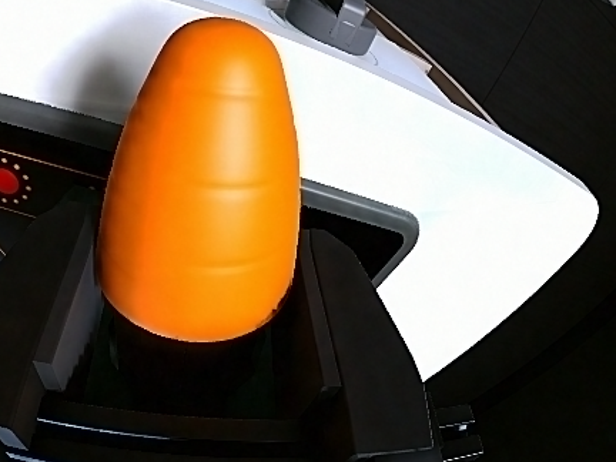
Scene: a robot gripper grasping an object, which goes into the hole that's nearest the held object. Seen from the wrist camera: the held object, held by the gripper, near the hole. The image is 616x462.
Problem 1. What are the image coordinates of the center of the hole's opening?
[186, 332]

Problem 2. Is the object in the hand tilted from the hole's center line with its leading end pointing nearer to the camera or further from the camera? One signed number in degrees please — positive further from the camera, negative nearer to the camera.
-7

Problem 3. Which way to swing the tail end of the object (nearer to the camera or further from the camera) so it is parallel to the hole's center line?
Nearer

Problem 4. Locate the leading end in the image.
[184, 333]

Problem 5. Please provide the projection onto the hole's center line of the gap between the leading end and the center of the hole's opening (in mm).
3.7 mm

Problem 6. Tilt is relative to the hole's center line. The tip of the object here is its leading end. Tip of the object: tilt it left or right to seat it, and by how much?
Right by 4°

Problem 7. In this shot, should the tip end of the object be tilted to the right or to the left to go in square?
It should be tilted to the right.

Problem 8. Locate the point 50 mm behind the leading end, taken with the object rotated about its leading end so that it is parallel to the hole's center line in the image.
[188, 149]

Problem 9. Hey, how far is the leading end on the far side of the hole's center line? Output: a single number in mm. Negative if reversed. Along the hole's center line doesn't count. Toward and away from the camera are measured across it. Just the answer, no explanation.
-2.5

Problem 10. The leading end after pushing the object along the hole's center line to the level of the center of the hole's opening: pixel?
[184, 341]

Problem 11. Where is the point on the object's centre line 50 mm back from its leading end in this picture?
[212, 130]
